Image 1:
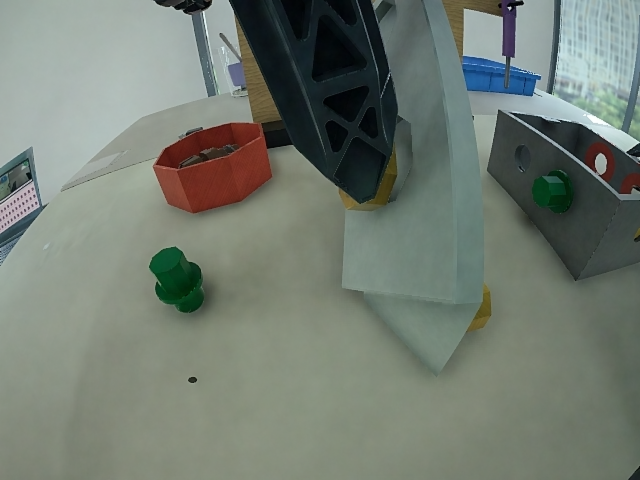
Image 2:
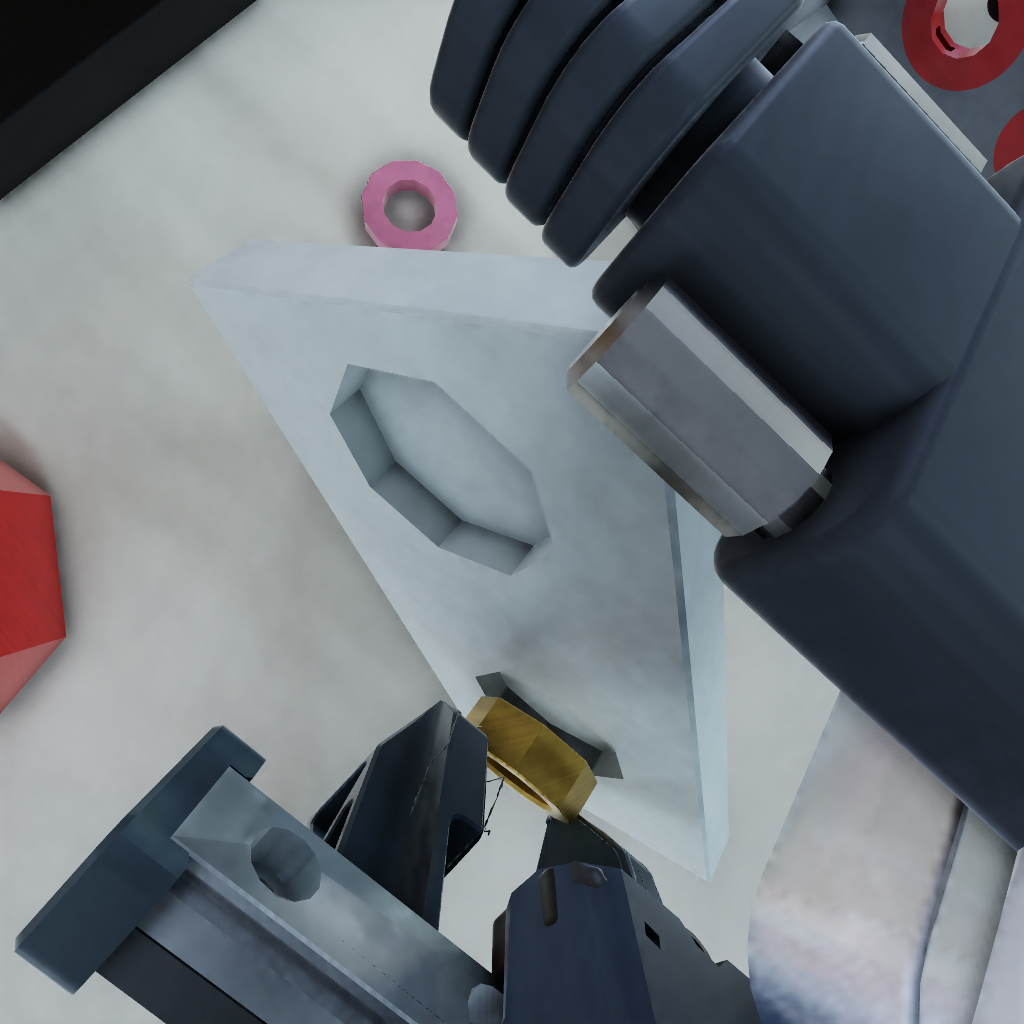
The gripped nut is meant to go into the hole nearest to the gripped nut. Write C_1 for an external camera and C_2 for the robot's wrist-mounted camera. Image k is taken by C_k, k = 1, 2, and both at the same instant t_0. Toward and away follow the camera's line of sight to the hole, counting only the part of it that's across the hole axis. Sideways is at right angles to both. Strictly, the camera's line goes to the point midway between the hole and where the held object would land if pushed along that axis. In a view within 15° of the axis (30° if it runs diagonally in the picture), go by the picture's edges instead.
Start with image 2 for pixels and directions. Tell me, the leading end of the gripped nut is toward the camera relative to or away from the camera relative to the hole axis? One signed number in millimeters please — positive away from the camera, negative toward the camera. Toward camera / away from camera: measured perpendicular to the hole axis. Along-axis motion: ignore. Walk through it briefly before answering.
Image 2: leading end at [538, 737], hole at [547, 726]
Image 1: leading end at [377, 171], hole at [384, 159]
Let g be the gap along the axis, d the offset away from image 2's camera, and s the offset to the right in image 2
s ≈ -0.3 mm
In image 2 it looks 2.8 mm out along the axis: 0.96 g + 0.27 d = 2.8
In image 1 it looks 4.6 mm across the axis (down is positive): 1.0 d - 0.06 s = 4.6
Solving: g = 1.6 mm, d = 4.6 mm
Answer: +4.6

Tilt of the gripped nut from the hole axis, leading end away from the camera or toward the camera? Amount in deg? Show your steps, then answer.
If it were straight, the gripped nut would be seen about 75° from end-on
It's seen about 80° from end-on
Its rear end leans 80 - 75 = 5° away from the camera, so its leading end points toward the camera
Answer: Toward, 5°

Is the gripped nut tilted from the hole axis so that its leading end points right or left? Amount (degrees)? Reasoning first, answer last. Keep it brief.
Leading end at [538, 737]
10 mm back along its center line: [510, 779]
If it were straight, that would be at [512, 779]
The difference has a component of 1.5 px left
At about 5.12 px/mm, that's 1.5 / 5.12 = 0.3 mm
Its rear end leans asin(0.3 / 10) = 2° that way, so its leading end points right
Answer: Right, 2°
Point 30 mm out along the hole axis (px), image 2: [460, 867]
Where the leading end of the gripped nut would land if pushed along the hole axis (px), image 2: [542, 730]
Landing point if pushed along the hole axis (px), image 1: [381, 172]
